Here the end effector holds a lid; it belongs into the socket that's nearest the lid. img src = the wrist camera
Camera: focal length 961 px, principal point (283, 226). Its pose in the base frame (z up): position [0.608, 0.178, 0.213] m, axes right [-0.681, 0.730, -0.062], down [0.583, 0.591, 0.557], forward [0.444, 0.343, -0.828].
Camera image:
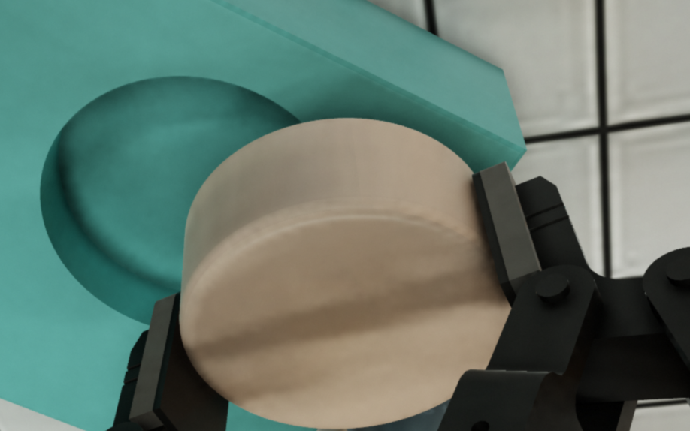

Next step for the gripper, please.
Tilt the lid's rear end 6 deg left and 8 deg to the near side, pivoting on its leading end. Move the lid 31.3 mm left and 4.4 mm to the far side. Then slide it straight in.
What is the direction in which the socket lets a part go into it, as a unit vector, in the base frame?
[0.00, 0.00, -1.00]
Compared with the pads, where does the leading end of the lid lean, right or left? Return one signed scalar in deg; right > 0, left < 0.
1
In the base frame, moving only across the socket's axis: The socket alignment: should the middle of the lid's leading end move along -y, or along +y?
-y
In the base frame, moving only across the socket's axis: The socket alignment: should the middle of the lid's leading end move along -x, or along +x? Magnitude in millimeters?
+x, 21.8 mm
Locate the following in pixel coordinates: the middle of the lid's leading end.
(337, 240)
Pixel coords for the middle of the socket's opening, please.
(193, 217)
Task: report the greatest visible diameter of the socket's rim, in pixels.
310 px
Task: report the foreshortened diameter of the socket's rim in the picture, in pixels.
254 px
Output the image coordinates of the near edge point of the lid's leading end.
(365, 117)
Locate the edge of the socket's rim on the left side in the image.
(39, 195)
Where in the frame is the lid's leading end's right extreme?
(484, 250)
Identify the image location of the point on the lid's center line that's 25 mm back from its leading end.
(346, 329)
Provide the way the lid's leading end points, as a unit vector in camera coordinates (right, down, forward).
[-0.03, -0.67, 0.74]
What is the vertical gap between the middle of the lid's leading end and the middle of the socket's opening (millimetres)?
7.6 mm
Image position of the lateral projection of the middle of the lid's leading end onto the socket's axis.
(188, 236)
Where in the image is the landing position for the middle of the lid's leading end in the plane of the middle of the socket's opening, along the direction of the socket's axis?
(337, 220)
